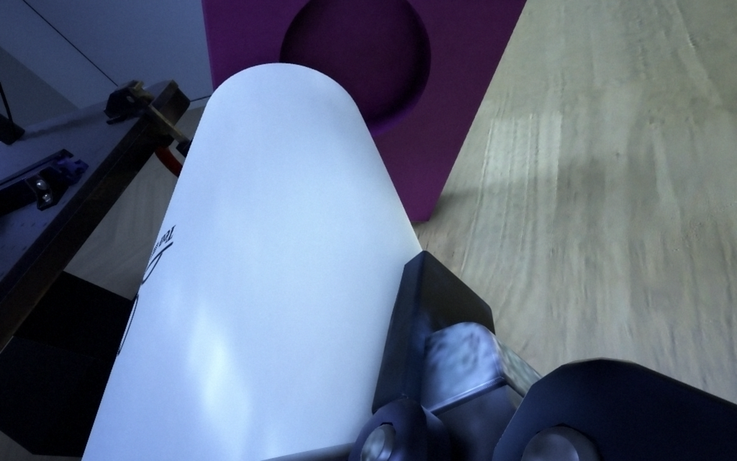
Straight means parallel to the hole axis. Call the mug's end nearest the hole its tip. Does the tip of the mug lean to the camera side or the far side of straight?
It leans to the camera side, by 3°.

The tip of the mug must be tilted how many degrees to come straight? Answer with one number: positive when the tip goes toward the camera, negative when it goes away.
-3°

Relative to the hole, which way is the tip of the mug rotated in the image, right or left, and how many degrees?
Right, 2 degrees

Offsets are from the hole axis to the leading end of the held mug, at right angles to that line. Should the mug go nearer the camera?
Yes

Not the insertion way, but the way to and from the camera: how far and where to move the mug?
11 mm closer to the camera

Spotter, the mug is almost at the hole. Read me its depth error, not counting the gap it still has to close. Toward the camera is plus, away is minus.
-11 mm

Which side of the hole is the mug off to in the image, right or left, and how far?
Left, 37 mm
